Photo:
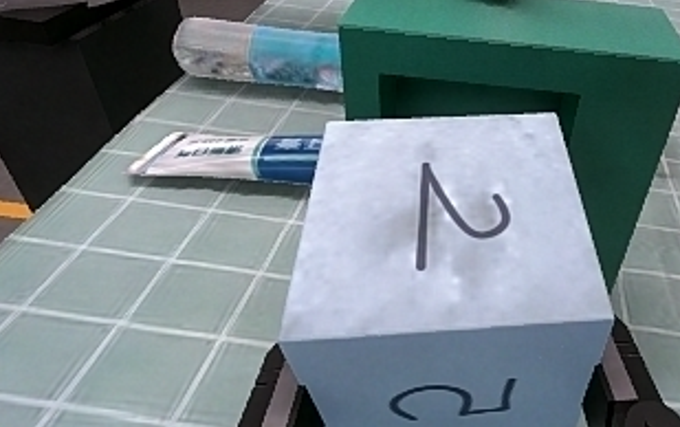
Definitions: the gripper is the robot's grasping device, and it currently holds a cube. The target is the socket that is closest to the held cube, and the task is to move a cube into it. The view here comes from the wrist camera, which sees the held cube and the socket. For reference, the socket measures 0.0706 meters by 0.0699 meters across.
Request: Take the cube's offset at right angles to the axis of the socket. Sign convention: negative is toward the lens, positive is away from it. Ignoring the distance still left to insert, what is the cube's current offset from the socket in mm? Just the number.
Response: -3.0
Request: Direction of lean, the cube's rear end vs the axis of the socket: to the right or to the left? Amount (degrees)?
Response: Right, 8°
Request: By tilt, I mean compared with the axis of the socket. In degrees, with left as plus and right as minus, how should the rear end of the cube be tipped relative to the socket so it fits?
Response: +8°
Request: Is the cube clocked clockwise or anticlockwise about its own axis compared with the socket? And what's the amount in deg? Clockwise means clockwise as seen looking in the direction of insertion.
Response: Anticlockwise, 5°
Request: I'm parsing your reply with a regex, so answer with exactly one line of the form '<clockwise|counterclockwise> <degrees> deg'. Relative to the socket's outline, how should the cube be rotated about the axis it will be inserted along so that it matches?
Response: clockwise 5 deg
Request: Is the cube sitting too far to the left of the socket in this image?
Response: Yes
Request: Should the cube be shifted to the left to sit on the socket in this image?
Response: No
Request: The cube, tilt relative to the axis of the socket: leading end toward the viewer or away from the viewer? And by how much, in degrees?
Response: Toward, 6°
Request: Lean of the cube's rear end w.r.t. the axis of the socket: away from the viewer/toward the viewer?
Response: Away
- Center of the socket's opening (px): (472, 163)
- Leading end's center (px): (447, 193)
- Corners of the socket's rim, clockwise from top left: (378, 73), (580, 94), (547, 236), (383, 220)
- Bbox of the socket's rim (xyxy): [378, 73, 580, 236]
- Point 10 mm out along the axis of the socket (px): (470, 179)
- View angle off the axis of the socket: 37°
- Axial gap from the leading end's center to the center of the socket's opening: 23.1 mm
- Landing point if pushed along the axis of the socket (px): (453, 154)
